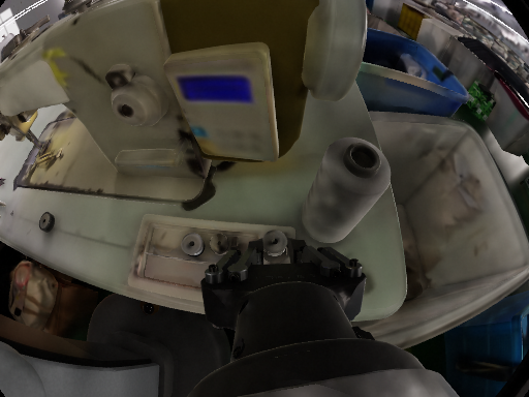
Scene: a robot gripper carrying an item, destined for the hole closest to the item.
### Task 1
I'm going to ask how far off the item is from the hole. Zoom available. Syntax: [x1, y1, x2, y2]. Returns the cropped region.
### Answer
[220, 200, 330, 310]
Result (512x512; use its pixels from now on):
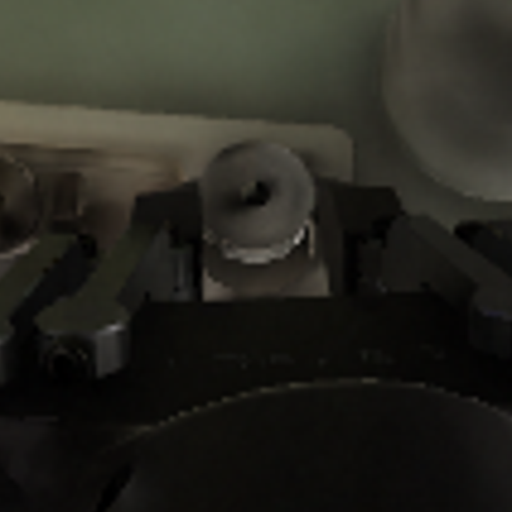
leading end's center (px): [253, 208]
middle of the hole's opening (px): [253, 235]
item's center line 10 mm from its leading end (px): [255, 195]
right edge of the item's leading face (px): [308, 219]
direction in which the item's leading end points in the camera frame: [0.01, 0.49, 0.87]
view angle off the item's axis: 18°
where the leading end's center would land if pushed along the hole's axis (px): [253, 209]
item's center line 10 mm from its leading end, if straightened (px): [256, 196]
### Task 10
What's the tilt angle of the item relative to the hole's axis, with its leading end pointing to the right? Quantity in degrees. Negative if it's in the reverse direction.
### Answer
1
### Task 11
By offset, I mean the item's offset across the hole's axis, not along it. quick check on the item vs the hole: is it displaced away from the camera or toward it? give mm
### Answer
away from the camera, 6.1 mm
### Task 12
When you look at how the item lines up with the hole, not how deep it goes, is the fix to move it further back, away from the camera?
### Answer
No
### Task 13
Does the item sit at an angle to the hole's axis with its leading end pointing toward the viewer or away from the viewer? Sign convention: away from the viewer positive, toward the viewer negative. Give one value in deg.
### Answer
-1
